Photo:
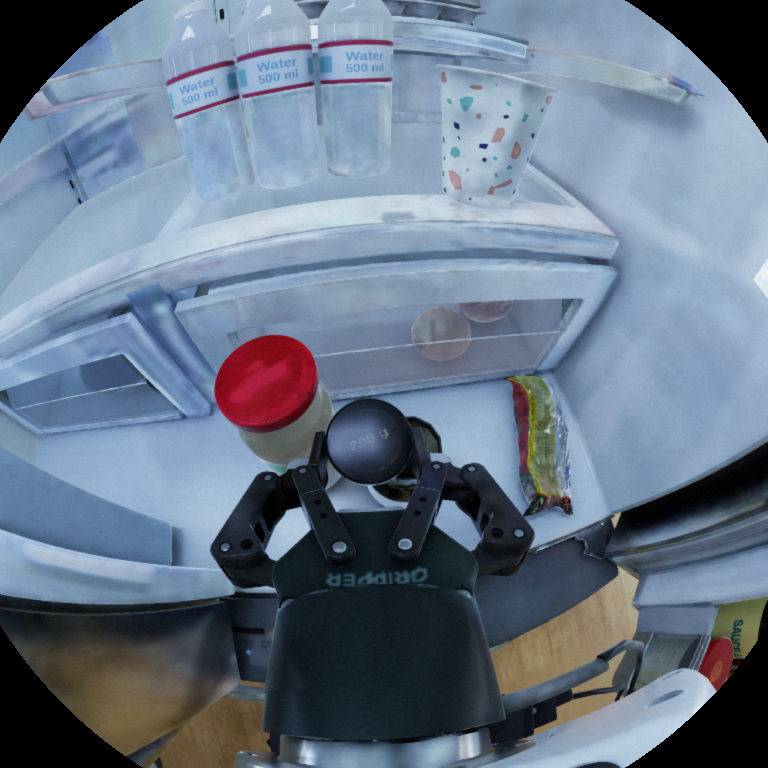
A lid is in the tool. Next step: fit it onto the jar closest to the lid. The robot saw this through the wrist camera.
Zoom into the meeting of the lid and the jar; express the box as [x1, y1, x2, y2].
[270, 300, 520, 550]
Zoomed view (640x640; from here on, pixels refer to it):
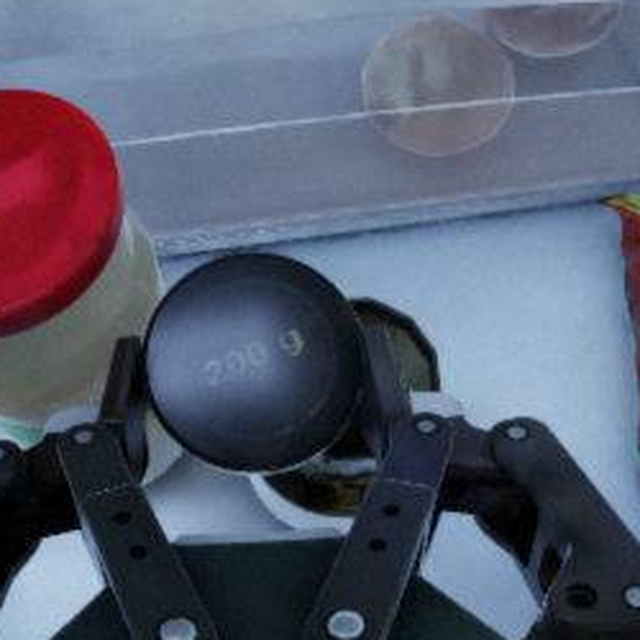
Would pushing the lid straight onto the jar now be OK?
Not yet. Swing the lid's back end 10° further from the camera, pivoting on its bottom. Move the lid 28 mm to the right and 7 mm further from the camera. Then slide it straight on.
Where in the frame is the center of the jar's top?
[353, 375]
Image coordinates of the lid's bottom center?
[254, 366]
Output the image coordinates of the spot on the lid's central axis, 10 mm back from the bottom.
[253, 359]
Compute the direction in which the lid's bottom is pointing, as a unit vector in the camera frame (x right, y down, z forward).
[-0.02, 0.37, 0.93]
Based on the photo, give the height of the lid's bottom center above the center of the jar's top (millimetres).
19
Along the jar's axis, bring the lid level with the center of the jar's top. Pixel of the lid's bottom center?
[256, 389]
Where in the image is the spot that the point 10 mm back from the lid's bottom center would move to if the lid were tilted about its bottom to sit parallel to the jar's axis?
[253, 353]
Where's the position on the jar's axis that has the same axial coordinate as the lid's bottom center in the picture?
[359, 352]
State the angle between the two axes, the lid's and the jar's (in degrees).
10
